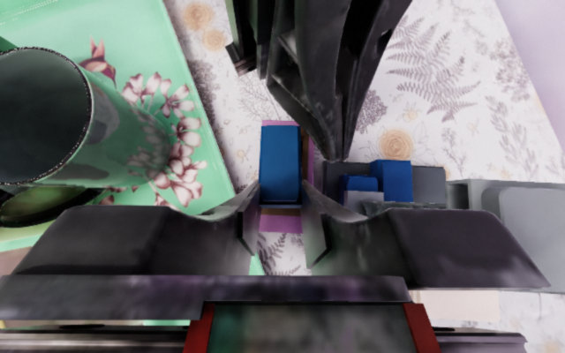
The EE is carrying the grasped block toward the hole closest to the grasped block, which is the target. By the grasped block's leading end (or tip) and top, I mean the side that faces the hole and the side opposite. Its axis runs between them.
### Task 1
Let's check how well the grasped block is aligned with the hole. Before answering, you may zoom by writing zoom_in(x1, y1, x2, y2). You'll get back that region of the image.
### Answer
zoom_in(200, 100, 340, 240)
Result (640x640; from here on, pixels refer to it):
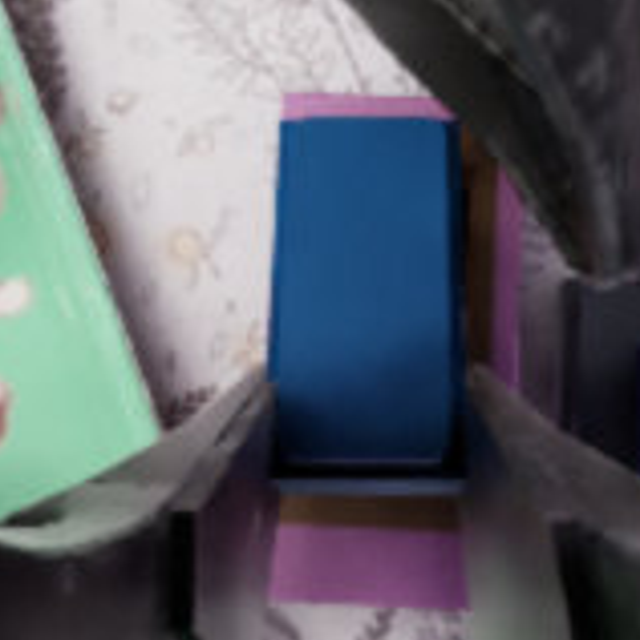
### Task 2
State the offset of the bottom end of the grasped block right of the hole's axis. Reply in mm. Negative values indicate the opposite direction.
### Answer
-3.4
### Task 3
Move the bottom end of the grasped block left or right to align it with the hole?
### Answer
Right
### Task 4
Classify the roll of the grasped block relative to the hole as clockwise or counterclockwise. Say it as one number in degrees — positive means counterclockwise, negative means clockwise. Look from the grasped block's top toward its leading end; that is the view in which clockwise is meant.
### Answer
2
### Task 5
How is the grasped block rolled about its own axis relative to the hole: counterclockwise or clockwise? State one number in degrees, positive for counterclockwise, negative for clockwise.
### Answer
2
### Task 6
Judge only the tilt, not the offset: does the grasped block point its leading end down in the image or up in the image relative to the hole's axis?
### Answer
Down
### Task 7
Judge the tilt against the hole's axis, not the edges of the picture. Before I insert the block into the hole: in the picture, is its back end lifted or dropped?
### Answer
Lifted
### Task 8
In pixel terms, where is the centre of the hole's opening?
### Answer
[387, 320]
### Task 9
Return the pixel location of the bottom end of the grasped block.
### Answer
[369, 324]
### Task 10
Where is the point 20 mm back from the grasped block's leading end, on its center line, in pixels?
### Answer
[366, 285]
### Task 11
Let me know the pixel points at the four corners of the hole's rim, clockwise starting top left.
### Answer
[312, 158], [477, 166], [466, 490], [293, 482]
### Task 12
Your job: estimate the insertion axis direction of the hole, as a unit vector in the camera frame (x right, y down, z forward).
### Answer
[0.01, 0.12, 0.99]
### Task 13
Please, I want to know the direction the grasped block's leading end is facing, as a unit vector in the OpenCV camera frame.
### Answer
[0.02, 0.29, 0.96]
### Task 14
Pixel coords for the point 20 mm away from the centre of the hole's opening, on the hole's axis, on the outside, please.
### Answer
[388, 303]
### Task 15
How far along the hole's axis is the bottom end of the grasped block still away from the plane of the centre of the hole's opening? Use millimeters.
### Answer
Unclear when looking along the axis: about 0 to 14 mm. A look from the side would help.
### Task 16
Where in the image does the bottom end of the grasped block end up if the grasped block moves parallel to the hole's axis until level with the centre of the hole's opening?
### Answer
[370, 331]
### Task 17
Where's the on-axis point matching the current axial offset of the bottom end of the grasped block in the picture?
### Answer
[388, 313]
